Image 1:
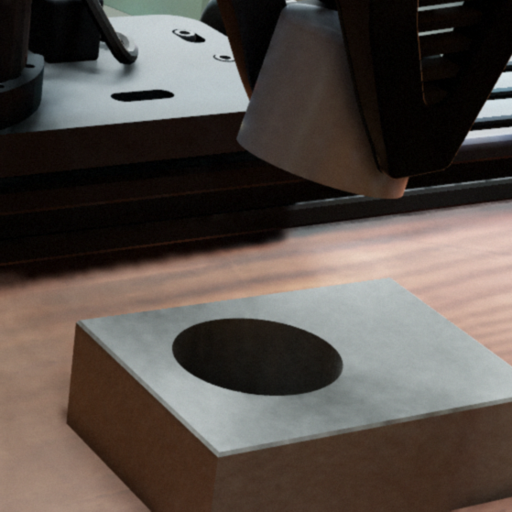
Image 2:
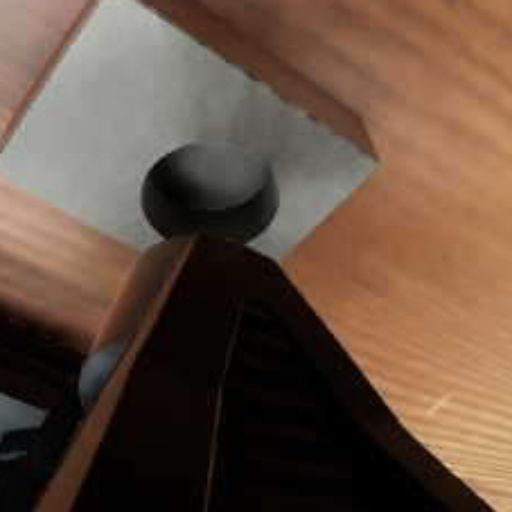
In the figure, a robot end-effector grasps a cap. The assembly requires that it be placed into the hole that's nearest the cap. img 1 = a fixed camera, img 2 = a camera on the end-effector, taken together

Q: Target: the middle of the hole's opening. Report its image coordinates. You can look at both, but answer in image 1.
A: (258, 355)

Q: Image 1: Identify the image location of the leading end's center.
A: (320, 165)

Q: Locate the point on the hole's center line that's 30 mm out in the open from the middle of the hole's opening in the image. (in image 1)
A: (277, 211)

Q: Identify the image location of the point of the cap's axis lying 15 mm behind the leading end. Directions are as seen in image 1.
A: (346, 89)

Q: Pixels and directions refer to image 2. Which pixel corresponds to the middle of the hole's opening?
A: (210, 200)

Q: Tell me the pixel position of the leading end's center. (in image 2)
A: (210, 309)

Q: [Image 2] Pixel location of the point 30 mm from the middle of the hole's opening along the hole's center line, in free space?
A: (212, 292)

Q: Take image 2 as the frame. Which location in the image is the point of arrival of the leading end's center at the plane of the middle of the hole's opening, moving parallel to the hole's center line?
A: (207, 176)

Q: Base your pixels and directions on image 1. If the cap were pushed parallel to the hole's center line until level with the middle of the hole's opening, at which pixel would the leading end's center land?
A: (292, 363)

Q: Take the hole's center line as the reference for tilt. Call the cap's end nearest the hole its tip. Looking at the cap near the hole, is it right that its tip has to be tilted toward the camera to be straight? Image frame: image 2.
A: Yes

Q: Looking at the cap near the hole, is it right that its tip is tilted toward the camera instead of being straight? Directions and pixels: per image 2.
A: No

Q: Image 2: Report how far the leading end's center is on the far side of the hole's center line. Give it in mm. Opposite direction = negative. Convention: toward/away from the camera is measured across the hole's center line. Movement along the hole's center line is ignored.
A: -7

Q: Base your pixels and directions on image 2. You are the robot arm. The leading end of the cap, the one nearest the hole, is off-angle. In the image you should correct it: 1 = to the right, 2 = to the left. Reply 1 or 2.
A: 2
